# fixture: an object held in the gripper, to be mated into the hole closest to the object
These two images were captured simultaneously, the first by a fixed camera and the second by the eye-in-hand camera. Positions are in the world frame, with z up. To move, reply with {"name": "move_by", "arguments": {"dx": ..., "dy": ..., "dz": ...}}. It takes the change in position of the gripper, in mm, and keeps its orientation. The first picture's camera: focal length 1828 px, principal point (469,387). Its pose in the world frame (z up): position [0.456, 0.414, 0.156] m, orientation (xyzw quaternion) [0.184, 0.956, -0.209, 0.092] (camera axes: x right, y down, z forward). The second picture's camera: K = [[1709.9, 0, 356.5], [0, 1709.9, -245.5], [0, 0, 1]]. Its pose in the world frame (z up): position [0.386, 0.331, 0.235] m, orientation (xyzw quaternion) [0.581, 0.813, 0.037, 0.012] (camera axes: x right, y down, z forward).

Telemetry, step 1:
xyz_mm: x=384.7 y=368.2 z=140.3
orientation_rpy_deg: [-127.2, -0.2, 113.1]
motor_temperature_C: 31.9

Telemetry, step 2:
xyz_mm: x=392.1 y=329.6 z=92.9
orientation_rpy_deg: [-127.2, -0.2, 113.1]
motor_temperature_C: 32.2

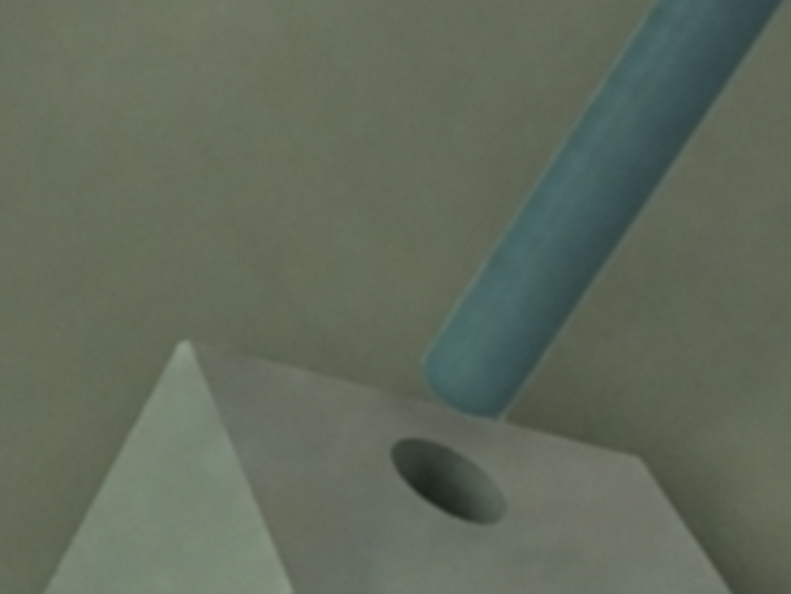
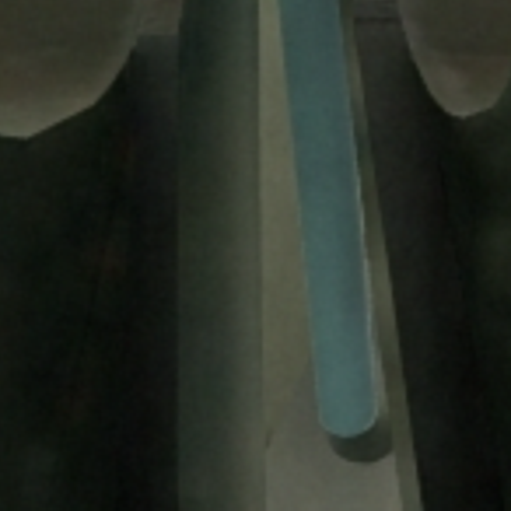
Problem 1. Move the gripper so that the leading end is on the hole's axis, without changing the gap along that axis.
{"name": "move_by", "arguments": {"dx": -1.8, "dy": 1.0, "dz": -2.1}}
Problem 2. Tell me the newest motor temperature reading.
32.2 C
